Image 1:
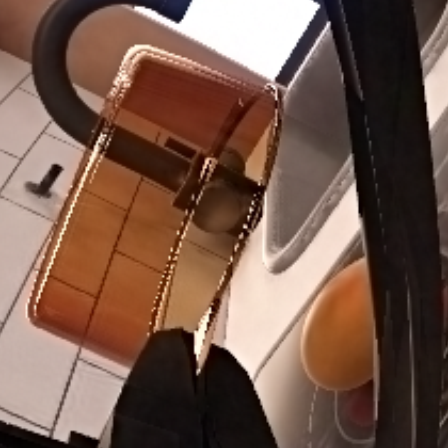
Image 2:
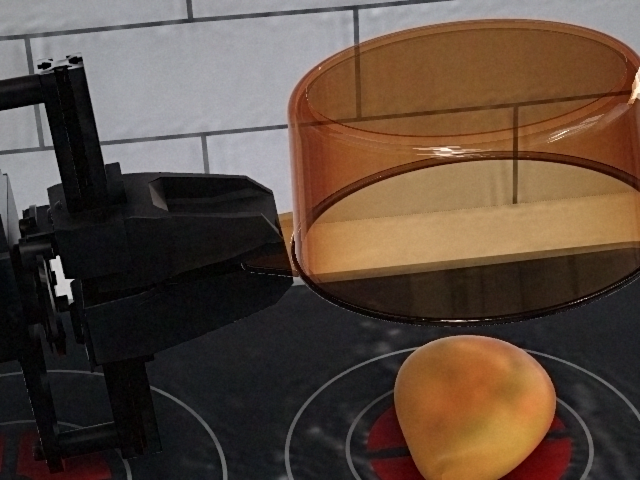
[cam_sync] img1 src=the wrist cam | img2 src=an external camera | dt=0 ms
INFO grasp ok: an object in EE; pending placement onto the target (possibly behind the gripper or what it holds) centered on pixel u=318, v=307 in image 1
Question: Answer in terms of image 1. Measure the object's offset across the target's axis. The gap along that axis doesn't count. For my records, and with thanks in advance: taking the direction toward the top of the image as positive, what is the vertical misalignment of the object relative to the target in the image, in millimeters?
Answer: +4.7 mm
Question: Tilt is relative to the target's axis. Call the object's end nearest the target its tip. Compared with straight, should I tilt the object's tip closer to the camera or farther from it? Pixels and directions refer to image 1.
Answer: Closer to the camera.
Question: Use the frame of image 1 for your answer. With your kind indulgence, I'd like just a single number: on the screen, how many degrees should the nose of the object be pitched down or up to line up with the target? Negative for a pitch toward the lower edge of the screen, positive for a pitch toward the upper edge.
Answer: -5°
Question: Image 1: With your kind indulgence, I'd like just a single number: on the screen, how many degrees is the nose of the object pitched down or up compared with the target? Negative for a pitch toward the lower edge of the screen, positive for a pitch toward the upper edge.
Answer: +5°
